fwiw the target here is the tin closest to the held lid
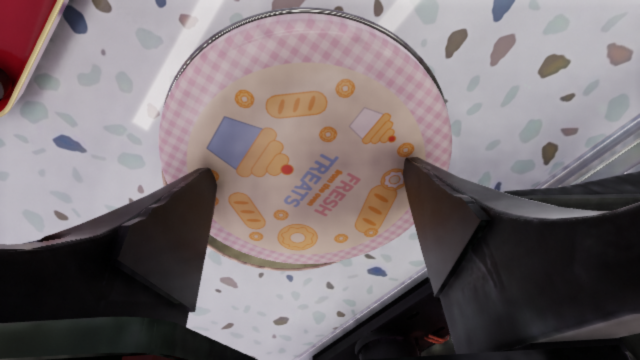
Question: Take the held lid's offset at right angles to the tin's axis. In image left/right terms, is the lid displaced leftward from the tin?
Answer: No
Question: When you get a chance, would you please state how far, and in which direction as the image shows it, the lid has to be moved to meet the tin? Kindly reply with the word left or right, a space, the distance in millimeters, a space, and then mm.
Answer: left 10.8 mm
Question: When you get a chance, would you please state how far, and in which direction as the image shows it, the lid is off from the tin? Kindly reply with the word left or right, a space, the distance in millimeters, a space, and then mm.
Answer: right 10.8 mm
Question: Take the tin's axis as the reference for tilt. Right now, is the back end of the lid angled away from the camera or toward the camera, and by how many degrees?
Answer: Away from the camera, 4 degrees
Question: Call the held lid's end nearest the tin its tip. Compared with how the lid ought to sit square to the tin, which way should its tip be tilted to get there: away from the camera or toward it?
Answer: Away from the camera
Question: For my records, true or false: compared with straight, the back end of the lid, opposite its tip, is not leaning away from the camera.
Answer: False
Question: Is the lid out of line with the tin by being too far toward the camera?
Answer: Yes
